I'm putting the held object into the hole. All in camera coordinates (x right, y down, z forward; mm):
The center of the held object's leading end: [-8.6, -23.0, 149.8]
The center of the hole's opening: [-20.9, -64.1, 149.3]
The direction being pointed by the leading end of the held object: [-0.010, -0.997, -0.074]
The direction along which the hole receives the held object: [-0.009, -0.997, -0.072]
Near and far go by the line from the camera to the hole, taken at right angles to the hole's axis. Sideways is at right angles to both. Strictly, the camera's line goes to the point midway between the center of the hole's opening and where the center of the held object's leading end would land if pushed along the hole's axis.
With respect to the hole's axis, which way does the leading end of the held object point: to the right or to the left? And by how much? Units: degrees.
0°

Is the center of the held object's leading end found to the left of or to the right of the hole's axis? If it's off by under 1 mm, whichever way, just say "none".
Right

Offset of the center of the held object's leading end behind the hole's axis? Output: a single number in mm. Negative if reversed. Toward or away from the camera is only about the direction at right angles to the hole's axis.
-3.6
